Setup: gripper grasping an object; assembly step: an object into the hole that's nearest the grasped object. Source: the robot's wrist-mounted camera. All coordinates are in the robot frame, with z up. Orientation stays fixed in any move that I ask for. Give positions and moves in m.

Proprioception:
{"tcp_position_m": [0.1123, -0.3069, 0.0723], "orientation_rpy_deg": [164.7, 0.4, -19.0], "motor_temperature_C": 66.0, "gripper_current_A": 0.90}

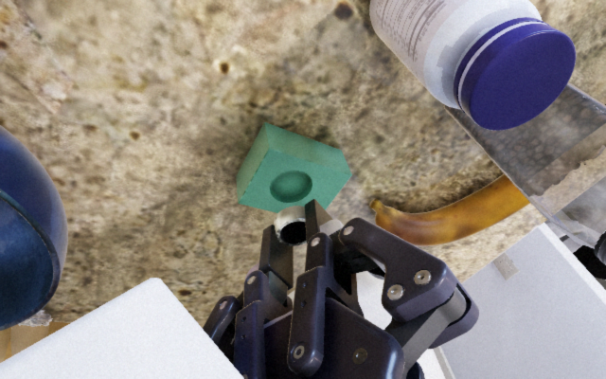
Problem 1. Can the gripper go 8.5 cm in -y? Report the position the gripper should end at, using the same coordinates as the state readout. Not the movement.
[0.1123, -0.3919, 0.0723]

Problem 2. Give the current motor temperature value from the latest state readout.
66.0 C

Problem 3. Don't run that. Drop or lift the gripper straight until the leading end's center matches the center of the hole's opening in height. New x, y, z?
[0.1123, -0.3069, 0.0356]
